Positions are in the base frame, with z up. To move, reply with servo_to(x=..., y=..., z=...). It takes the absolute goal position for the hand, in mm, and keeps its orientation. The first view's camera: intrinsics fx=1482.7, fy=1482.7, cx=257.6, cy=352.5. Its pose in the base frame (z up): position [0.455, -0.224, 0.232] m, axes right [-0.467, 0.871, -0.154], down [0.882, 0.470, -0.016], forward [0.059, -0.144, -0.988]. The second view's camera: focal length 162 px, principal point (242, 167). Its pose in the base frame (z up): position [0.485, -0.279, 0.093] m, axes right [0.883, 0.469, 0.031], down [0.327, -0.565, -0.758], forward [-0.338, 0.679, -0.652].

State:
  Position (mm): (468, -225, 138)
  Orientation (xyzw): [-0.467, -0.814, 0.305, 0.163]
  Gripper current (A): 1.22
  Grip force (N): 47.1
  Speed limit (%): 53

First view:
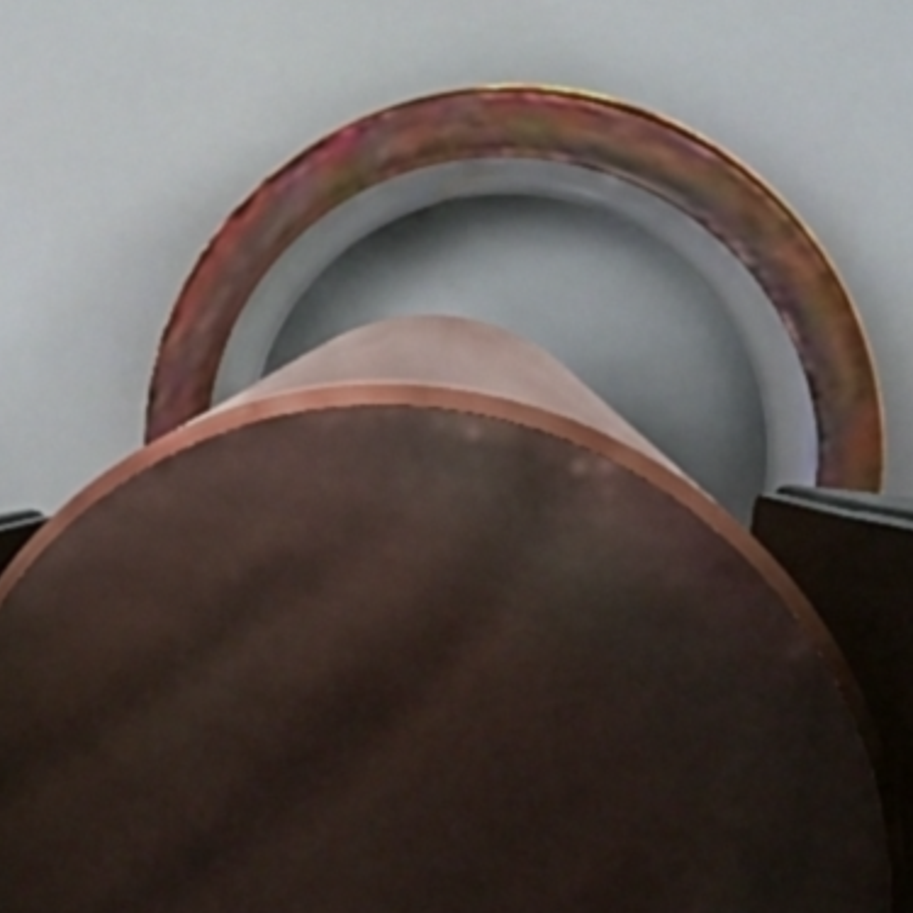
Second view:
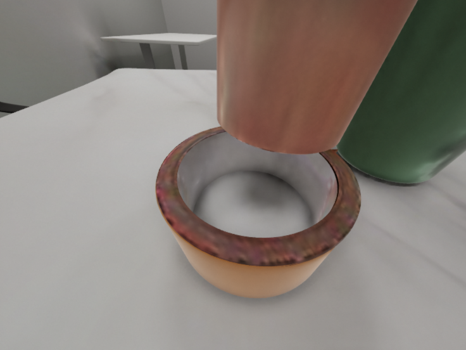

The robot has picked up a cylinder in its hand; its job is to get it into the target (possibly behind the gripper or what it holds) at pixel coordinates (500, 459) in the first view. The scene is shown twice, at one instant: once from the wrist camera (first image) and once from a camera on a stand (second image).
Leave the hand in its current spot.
servo_to(x=468, y=-225, z=138)
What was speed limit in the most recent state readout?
53%
